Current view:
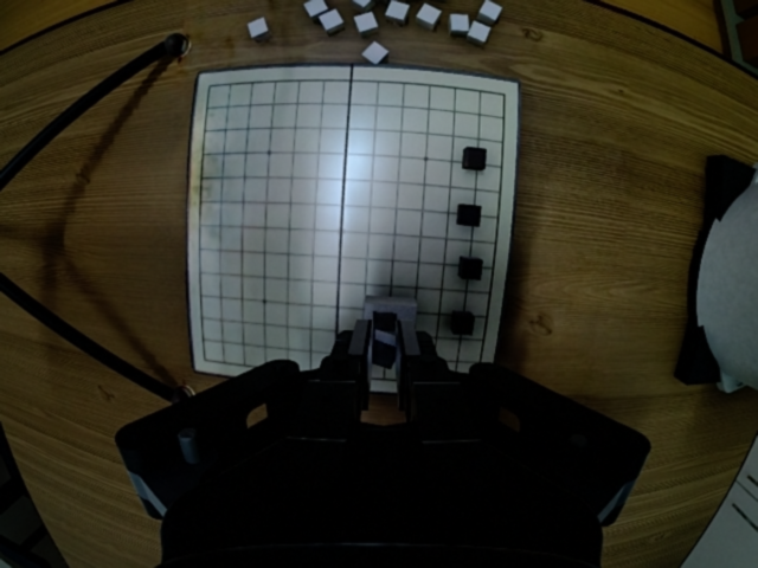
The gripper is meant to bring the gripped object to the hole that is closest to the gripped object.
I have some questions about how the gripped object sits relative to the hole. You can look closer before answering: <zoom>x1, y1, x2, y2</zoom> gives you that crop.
<zoom>340, 270, 460, 390</zoom>
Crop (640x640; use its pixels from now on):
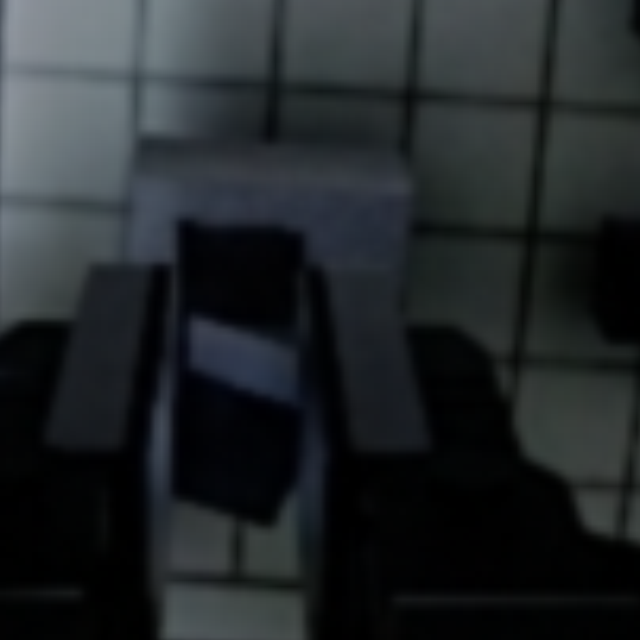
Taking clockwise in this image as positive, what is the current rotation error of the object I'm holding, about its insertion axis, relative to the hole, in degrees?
+17°
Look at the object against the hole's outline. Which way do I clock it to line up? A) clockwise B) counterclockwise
B
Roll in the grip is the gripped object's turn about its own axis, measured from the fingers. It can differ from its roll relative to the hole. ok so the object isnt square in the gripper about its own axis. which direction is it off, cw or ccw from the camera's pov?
cw
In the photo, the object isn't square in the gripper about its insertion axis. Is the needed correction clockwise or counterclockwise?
Counterclockwise
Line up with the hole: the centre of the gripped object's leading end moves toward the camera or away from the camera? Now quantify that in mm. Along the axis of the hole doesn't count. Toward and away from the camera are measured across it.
0 mm
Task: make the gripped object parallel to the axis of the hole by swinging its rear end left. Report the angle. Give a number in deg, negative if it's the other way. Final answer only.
1
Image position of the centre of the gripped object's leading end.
(231, 393)
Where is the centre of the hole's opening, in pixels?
(238, 286)
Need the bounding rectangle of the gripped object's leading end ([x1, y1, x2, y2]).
[144, 314, 319, 469]
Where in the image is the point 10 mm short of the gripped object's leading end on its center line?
(231, 447)
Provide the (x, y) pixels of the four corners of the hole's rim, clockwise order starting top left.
(178, 221), (307, 230), (297, 349), (170, 340)
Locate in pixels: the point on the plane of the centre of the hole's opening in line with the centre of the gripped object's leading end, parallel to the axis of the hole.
(236, 288)
